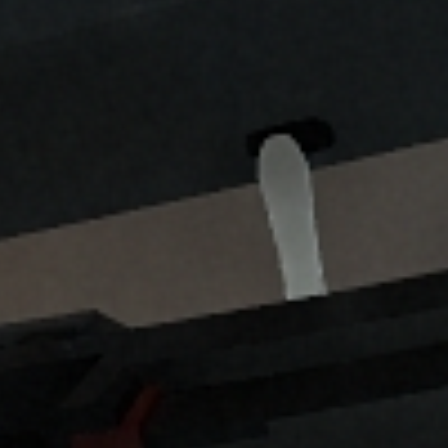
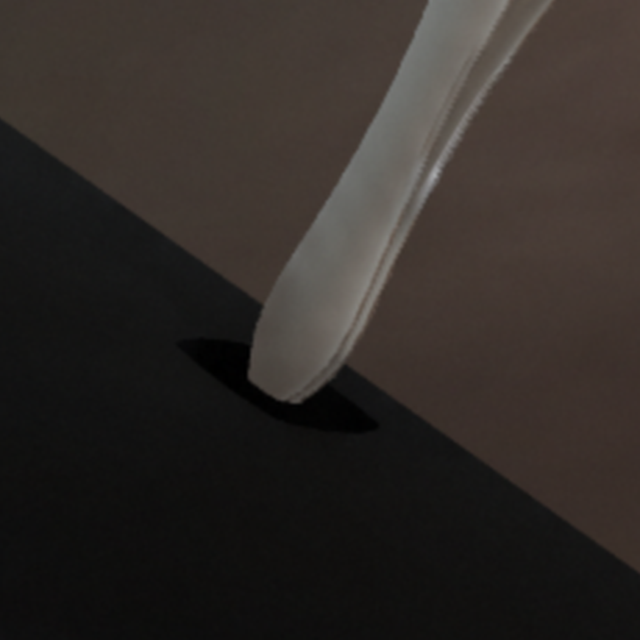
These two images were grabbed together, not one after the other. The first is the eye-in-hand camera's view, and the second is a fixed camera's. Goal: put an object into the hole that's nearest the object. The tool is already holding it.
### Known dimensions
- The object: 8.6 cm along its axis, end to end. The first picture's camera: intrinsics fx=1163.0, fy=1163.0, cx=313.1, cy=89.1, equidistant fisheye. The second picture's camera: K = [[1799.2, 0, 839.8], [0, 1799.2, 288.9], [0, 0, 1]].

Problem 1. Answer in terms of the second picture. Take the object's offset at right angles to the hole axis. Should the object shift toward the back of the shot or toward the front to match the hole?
Toward the back
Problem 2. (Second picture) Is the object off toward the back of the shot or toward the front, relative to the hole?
Toward the front
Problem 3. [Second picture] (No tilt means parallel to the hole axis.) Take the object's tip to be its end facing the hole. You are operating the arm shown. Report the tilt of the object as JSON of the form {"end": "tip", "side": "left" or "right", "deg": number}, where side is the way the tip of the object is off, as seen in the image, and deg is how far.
{"end": "tip", "side": "left", "deg": 3}
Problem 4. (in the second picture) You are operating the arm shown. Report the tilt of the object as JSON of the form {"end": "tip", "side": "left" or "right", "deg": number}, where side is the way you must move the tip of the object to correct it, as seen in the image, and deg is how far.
{"end": "tip", "side": "right", "deg": 3}
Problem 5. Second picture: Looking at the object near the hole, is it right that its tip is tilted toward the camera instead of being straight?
Yes
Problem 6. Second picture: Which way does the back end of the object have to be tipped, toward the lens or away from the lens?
Toward the lens
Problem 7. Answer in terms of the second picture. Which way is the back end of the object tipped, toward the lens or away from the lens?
Away from the lens
